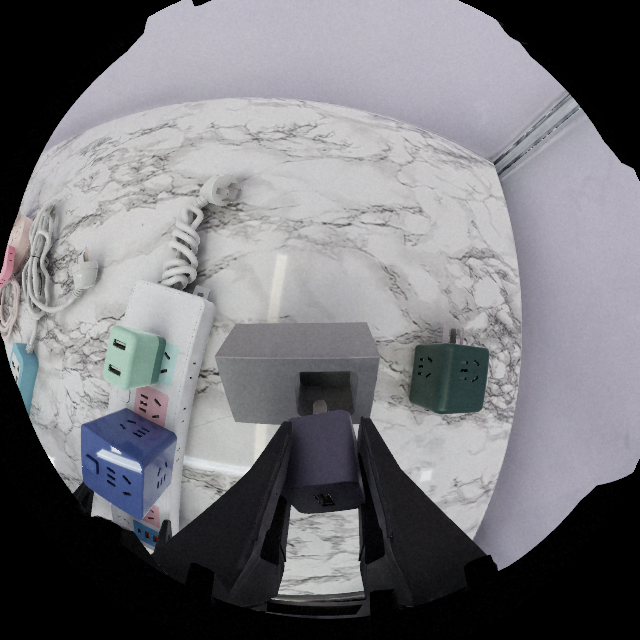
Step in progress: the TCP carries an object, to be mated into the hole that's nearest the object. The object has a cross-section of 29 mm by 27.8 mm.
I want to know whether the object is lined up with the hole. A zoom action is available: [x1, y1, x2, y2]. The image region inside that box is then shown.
[220, 360, 410, 550]
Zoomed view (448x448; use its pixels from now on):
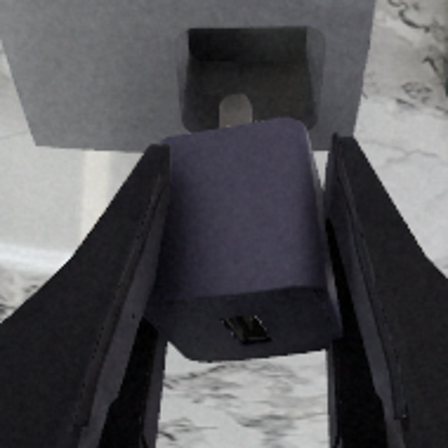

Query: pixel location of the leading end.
(242, 116)

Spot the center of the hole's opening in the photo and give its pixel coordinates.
(250, 86)

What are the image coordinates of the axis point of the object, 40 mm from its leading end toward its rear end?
(246, 283)

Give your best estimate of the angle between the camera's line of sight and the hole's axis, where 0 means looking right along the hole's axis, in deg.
43°

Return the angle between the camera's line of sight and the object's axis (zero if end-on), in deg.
46°

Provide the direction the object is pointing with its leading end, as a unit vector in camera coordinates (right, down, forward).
[-0.01, -0.42, 0.91]

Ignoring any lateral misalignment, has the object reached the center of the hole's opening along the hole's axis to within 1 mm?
no

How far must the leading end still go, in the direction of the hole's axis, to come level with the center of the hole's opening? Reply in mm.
8.9 mm

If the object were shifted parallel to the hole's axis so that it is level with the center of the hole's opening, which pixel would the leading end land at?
(241, 88)

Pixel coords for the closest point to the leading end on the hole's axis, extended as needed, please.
(251, 114)

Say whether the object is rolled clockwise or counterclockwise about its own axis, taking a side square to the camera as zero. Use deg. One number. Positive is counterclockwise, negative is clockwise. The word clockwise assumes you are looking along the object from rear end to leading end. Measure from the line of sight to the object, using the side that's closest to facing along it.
13

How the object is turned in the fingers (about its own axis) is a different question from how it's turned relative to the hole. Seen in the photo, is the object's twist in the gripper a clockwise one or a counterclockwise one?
It's a counterclockwise twist.

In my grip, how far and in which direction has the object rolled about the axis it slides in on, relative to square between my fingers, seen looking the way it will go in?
14° counterclockwise

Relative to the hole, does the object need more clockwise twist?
Yes.

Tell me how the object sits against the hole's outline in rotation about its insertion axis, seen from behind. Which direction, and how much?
Counterclockwise, 14 degrees

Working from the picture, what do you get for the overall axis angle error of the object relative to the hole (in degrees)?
1°
